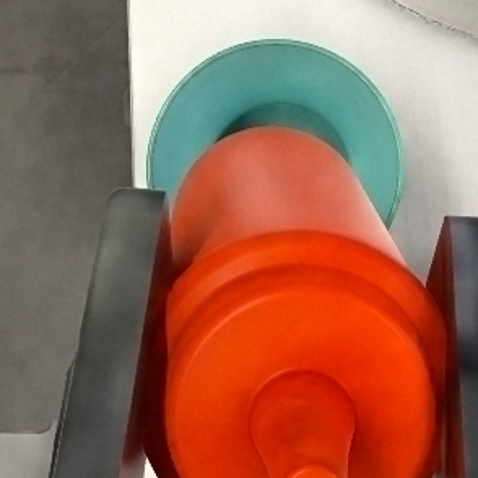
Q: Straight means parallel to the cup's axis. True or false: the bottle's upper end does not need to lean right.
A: true

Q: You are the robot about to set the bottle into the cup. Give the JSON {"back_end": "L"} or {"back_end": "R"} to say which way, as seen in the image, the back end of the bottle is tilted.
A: {"back_end": "R"}

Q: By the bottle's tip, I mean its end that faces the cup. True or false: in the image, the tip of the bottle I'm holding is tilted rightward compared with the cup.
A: False

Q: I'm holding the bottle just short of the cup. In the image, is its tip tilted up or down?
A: Up

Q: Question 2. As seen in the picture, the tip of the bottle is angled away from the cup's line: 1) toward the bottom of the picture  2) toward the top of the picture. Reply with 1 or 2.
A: 2

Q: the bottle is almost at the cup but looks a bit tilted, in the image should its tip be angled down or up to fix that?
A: its tip should be angled down.

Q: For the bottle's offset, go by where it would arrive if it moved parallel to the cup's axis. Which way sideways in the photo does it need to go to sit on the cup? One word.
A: right

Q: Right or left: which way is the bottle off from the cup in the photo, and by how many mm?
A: Left, 0.7 mm

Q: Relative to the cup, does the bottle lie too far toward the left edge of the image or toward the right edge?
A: It lies too far toward the left edge.

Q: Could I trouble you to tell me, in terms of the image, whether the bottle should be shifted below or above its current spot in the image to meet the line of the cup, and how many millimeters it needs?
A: Above, 10.1 mm
